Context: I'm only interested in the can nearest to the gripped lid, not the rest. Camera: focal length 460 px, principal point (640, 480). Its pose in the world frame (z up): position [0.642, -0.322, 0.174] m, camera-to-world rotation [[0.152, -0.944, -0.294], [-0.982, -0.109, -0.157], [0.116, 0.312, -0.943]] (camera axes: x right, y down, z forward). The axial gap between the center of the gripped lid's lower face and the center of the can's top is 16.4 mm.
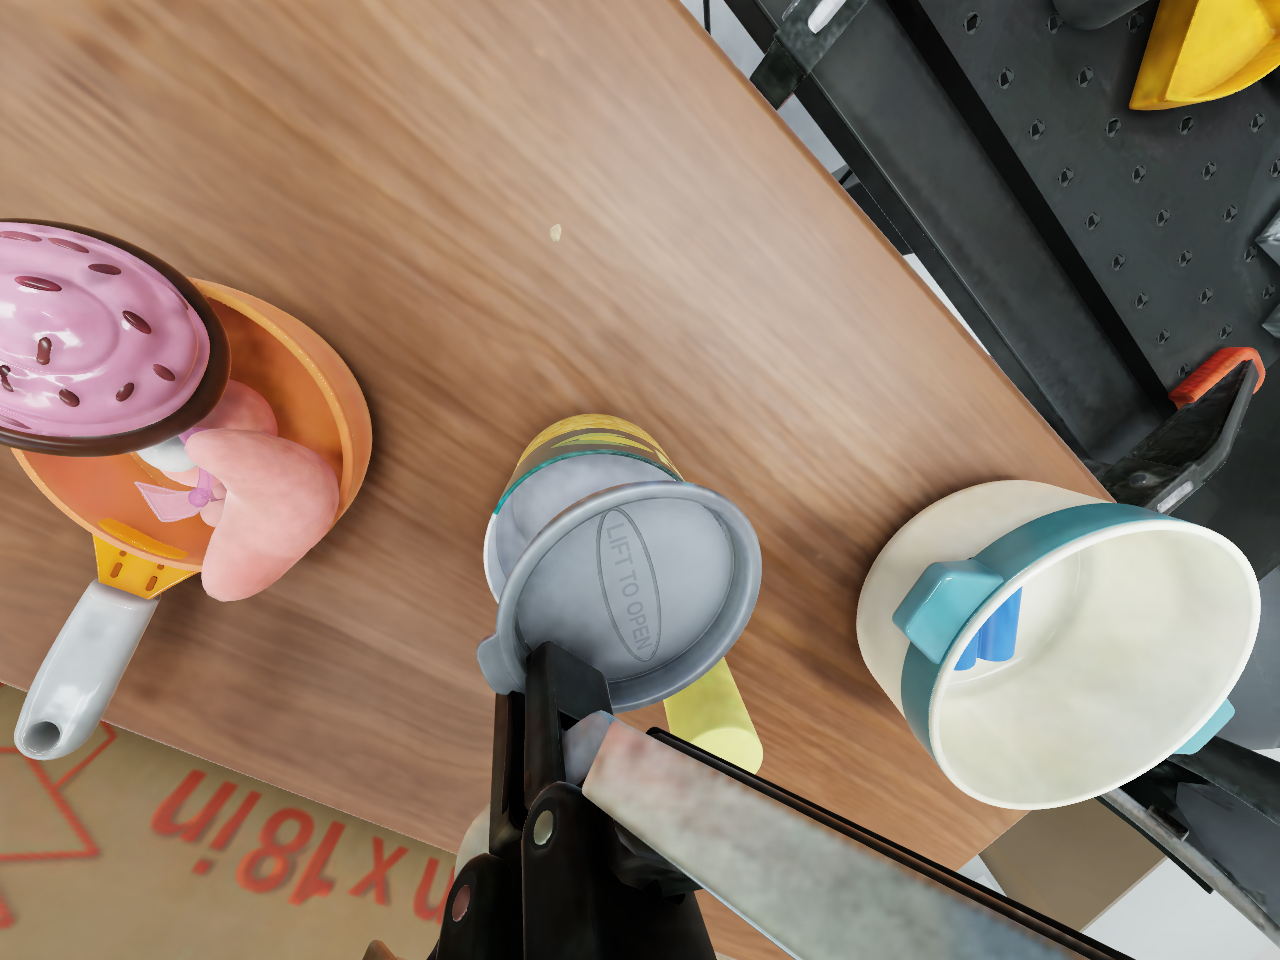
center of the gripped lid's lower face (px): (630, 588)
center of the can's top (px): (600, 558)
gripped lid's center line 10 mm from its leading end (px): (643, 613)
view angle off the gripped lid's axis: 40°
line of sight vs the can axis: 28°
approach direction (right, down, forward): [-0.12, -0.31, 0.94]
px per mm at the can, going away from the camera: 3.1
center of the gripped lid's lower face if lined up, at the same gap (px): (602, 589)
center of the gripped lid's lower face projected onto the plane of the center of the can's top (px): (624, 558)

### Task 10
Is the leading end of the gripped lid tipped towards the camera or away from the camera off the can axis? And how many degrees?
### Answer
6° towards

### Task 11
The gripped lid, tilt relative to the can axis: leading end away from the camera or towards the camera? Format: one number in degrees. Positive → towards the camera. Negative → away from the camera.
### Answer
6

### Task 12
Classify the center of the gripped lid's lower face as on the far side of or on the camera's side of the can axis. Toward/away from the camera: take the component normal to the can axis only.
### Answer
far side

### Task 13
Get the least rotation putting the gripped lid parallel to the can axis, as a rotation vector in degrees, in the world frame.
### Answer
[-13, 3, 0]

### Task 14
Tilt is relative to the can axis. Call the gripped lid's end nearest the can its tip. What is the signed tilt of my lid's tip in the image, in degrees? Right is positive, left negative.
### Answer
-12°

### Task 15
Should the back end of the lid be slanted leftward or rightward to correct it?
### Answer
It should be slanted leftward.

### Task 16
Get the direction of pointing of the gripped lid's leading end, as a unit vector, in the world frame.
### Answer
[0.06, 0.22, -0.97]

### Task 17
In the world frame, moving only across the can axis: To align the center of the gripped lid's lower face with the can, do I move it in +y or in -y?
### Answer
+y
